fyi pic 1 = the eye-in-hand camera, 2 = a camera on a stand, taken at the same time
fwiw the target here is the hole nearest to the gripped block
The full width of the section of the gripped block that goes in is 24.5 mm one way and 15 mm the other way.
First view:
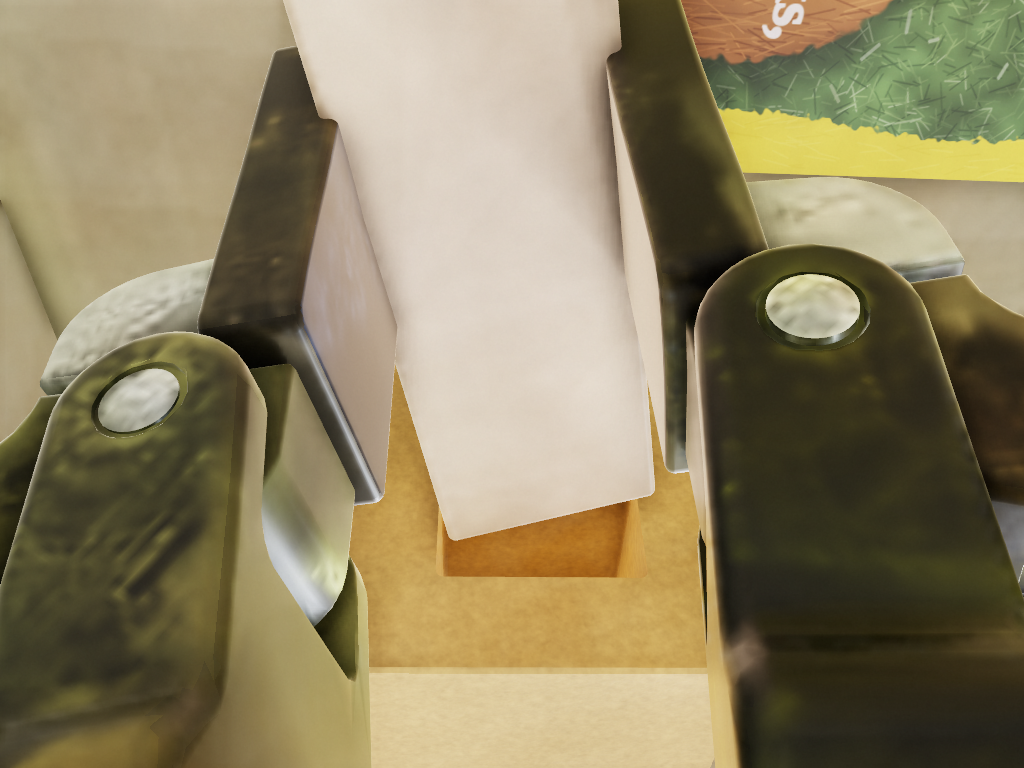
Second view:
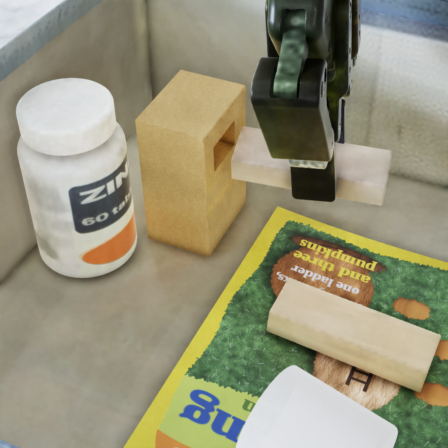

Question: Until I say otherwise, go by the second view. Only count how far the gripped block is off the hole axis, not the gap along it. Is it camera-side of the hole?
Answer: No.

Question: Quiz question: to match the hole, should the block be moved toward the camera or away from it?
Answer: Toward it

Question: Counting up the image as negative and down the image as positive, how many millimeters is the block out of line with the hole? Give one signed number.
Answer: +1 mm

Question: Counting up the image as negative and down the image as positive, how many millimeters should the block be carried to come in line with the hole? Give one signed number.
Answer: -1 mm

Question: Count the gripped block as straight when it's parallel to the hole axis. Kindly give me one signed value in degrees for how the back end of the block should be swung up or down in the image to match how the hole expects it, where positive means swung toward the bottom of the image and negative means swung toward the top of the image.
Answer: +5°

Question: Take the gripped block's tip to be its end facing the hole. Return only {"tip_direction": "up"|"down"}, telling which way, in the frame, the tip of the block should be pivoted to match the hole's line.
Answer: {"tip_direction": "up"}

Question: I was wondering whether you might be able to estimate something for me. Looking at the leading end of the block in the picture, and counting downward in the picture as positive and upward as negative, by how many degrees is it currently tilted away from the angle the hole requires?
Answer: +5°

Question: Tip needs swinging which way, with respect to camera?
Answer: Away from the camera.

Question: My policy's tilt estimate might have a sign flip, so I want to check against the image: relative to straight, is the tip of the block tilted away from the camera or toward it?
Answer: The tip is tilted toward the camera.

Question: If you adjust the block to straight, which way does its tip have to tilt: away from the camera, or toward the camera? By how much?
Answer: Away from the camera, 10 degrees
